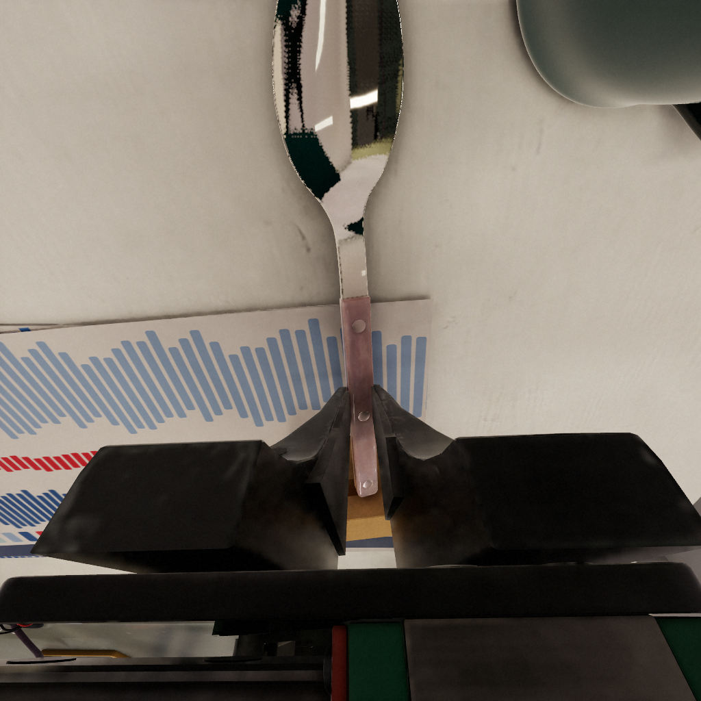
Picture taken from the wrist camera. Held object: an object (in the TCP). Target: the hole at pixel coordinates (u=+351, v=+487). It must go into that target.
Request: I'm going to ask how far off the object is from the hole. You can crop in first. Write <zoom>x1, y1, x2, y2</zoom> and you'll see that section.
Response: <zoom>300, 420, 420, 540</zoom>
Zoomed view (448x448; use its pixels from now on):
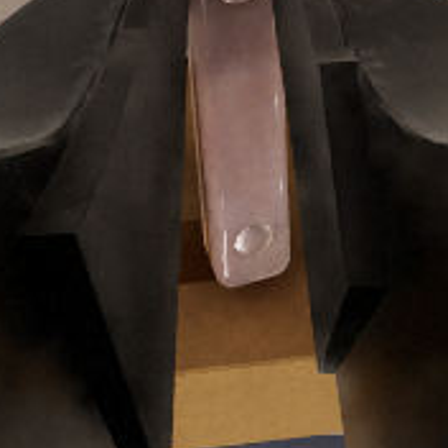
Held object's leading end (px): (248, 269)
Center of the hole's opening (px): (192, 250)
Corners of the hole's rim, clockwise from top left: (146, 225), (234, 215), (240, 277), (149, 288)
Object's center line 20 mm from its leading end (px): (242, 173)
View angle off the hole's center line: 32.0 deg
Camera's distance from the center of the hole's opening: 19.4 cm
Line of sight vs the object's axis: 39.5 deg

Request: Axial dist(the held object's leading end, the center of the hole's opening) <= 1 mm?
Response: Yes
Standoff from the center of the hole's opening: 0 mm

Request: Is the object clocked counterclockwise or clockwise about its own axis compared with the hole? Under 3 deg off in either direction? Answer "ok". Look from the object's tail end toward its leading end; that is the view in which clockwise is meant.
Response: Counterclockwise

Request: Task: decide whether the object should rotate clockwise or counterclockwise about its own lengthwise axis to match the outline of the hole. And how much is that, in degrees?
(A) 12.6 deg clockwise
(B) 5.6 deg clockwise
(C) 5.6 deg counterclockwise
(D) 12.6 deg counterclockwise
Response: A

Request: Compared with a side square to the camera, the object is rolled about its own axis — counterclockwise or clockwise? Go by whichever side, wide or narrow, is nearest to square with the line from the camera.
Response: Counterclockwise

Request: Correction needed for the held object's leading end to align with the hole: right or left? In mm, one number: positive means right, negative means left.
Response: -8

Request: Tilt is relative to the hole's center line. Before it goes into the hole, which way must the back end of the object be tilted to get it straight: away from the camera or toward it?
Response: The back end must be tilted 8.5° toward the camera.

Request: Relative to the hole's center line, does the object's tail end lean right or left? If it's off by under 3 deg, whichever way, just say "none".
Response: none

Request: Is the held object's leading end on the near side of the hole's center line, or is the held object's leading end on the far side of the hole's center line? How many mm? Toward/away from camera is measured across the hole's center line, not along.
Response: 5 mm to the near side
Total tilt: 8.8 deg
